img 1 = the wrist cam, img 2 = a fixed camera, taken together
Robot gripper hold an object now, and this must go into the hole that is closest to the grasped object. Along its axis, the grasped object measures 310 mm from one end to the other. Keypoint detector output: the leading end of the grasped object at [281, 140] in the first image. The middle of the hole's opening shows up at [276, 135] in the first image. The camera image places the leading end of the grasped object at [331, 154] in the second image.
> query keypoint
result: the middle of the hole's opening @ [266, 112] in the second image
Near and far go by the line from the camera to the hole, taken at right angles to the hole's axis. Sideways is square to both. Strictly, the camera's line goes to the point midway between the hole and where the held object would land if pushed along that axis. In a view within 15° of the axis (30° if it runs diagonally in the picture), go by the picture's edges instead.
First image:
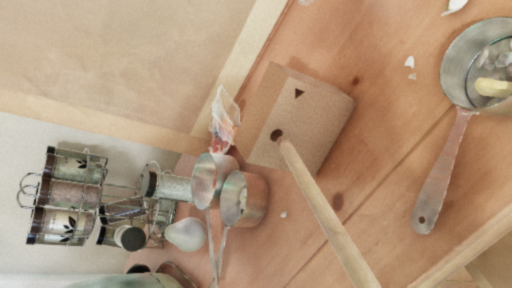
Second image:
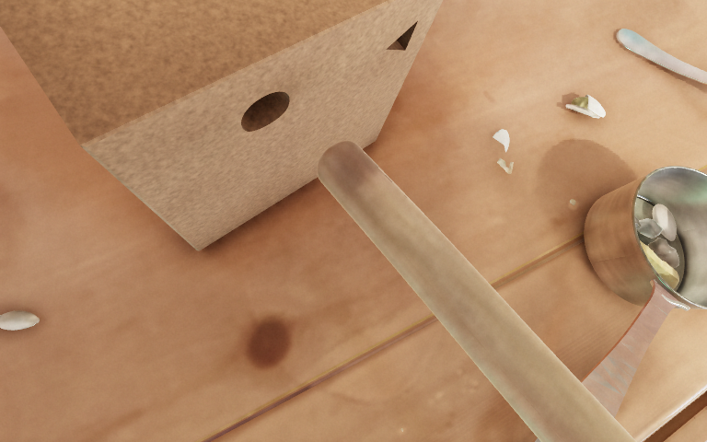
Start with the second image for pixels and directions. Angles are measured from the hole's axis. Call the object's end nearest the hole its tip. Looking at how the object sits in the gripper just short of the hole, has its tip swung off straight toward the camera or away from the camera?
Its tip has swung 10° away from the camera.

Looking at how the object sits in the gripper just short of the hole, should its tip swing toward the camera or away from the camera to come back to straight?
Its tip should swing 10° toward the camera.

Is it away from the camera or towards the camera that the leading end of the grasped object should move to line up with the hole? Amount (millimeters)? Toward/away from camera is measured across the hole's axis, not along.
4.4 mm away

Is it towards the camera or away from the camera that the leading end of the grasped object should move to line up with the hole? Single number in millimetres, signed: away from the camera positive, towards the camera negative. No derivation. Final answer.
4.4

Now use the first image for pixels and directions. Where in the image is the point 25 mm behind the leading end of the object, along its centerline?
[289, 153]

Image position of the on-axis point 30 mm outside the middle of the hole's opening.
[290, 151]

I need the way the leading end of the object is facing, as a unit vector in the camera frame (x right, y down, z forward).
[-0.19, -0.45, 0.87]

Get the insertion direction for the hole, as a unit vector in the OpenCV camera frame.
[-0.35, -0.49, 0.80]

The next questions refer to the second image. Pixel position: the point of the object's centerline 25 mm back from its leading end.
[405, 236]

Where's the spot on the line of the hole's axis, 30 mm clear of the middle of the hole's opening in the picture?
[339, 209]

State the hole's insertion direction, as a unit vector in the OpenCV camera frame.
[-0.60, -0.79, 0.12]

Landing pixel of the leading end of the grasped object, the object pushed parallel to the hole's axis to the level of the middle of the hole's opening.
[280, 88]

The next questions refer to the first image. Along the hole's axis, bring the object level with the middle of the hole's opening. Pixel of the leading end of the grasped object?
[273, 130]

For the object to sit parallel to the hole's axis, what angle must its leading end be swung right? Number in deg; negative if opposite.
-5

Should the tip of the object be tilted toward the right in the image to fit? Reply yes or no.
no

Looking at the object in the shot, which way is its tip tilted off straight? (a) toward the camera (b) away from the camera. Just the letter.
b

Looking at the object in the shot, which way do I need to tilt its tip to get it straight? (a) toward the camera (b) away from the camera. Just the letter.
a
